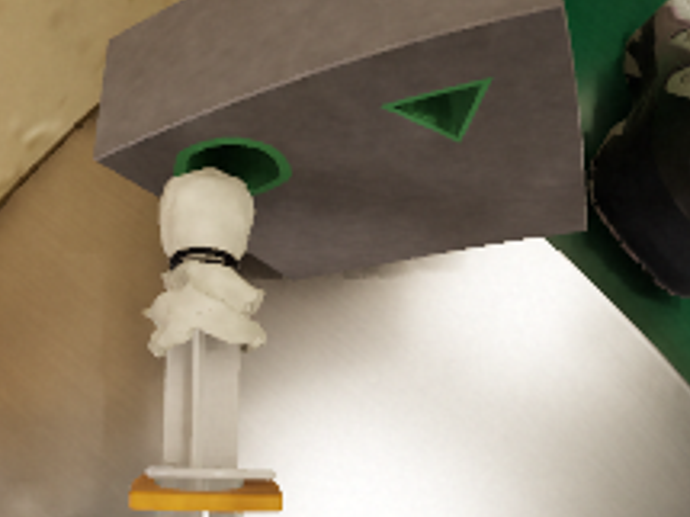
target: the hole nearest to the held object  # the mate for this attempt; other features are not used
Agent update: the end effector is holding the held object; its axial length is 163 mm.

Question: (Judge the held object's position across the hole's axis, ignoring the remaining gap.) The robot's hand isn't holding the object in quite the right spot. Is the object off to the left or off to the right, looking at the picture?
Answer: It's off to the left.
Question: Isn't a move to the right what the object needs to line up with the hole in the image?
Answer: Yes
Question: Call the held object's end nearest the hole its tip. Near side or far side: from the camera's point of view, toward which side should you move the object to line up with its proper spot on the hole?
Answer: Far side
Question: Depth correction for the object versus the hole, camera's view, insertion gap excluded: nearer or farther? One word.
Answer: farther
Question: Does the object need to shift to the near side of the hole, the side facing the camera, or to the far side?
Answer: far
